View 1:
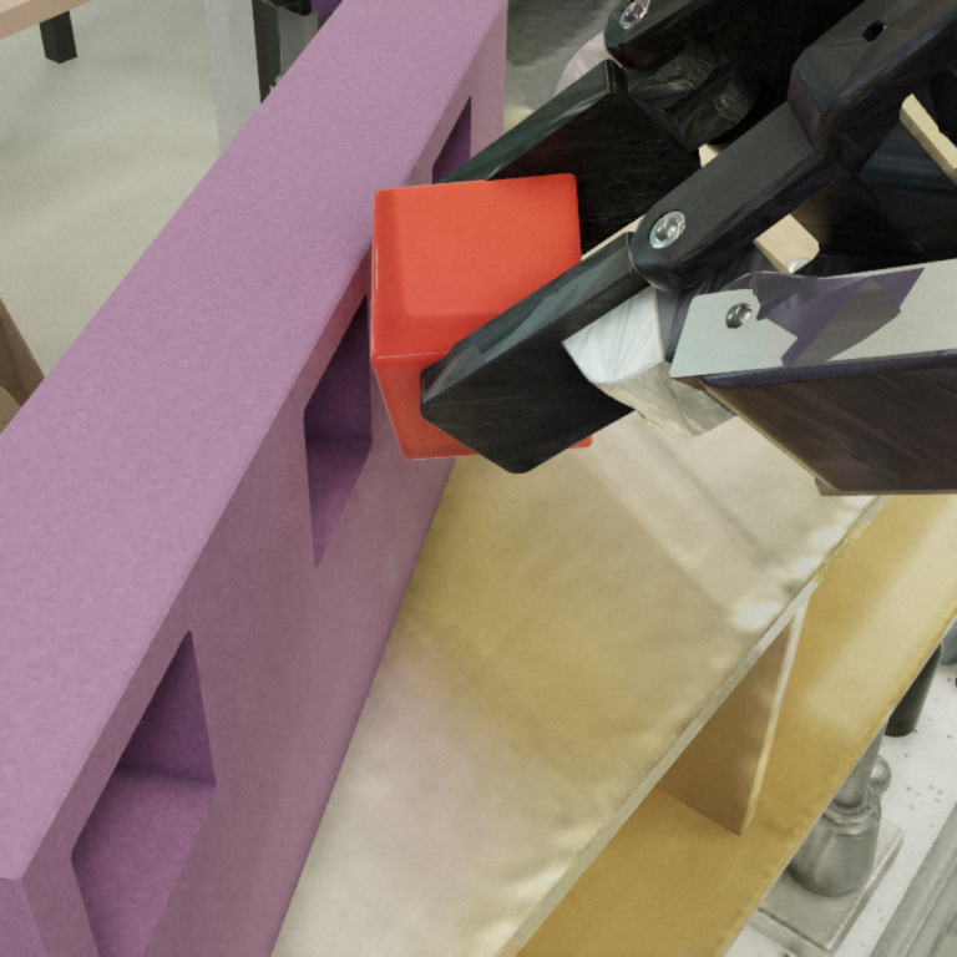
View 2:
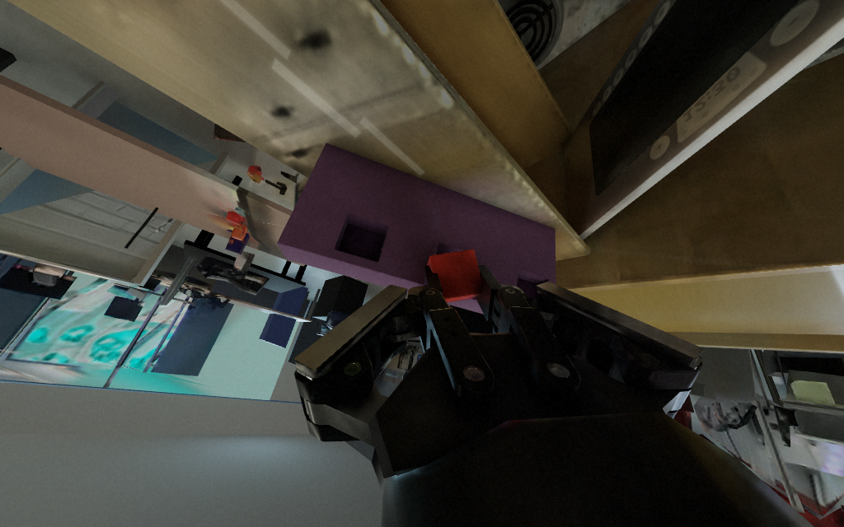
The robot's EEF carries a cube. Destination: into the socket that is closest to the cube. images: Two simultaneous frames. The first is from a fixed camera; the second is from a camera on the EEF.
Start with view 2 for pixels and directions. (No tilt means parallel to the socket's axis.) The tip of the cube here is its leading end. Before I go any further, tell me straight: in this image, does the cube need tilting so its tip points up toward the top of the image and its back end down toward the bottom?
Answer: No
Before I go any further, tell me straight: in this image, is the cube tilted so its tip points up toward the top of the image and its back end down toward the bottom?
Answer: Yes
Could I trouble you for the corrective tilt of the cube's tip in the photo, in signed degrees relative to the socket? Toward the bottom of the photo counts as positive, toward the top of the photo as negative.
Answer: +5°
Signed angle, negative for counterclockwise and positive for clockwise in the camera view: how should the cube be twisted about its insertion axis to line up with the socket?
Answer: 22°
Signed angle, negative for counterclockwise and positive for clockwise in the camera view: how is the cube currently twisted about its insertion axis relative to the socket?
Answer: -22°
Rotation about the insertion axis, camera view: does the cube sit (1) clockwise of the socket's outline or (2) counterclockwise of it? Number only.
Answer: 2
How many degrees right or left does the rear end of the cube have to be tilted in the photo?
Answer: 13° right.
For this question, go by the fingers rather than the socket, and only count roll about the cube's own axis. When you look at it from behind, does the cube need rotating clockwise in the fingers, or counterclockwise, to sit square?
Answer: clockwise
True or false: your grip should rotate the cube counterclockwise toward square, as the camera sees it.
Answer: False
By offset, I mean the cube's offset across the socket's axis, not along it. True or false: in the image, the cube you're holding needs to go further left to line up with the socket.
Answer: False
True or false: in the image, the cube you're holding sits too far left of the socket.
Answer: True
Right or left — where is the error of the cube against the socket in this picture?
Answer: Left
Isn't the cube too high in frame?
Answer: No
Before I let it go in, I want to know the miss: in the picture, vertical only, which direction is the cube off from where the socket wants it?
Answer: Down
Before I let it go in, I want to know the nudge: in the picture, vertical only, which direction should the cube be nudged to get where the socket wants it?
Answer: Up
